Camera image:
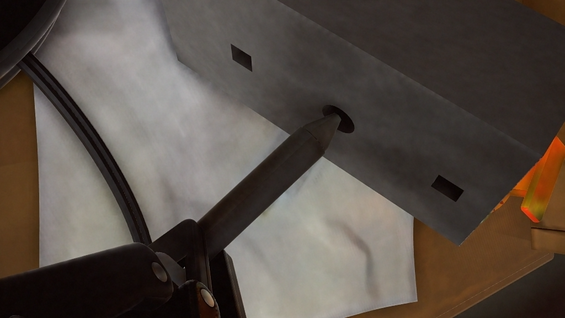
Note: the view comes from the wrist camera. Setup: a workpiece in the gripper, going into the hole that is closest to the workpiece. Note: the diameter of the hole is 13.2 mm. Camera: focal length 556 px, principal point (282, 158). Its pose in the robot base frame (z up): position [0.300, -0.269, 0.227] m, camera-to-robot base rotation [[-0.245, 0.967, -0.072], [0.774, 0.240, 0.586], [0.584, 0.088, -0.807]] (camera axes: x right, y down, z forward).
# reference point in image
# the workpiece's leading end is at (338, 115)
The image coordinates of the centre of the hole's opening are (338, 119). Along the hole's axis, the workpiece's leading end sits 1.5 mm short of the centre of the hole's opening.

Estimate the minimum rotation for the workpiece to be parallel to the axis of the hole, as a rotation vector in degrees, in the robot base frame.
[-7, -12, -1]

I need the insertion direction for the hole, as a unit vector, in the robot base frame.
[-0.86, 0.51, 0.00]

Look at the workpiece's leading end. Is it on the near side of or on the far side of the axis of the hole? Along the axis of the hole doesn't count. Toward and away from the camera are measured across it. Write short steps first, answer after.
Leading end at (338, 115), hole at (338, 119)
Gap along the axis ≈ 1.5 mm
Pushed straight in, it lands at (341, 112)
Its miss has a component of 7.4 px to the near side
Scale that way ≈ 1.42 px/mm
Offset = 7.4 / 1.42 = 5.2 mm
=> near side

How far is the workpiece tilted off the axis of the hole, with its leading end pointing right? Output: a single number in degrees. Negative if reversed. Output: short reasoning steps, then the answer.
Leading end at (338, 115)
50 mm back along its center line: (227, 219)
If it were straight, that would be at (243, 229)
The difference has a component of 19.7 px left
At about 3.25 px/mm, that's 19.7 / 3.25 = 6.1 mm
Its tail end leans asin(6.1 / 50) = 7° that way, so its leading end points right
=> +7

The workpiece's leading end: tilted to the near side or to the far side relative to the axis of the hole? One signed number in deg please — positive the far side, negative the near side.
-13

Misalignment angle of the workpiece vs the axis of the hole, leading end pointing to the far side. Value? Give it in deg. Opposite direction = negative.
-13

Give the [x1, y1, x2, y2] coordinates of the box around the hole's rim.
[322, 104, 354, 133]

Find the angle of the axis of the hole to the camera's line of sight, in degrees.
62

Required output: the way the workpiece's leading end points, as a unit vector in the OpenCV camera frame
[0.72, -0.67, 0.14]

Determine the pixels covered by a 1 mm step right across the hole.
2.9

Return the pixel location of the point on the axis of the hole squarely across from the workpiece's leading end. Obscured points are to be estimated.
(335, 122)
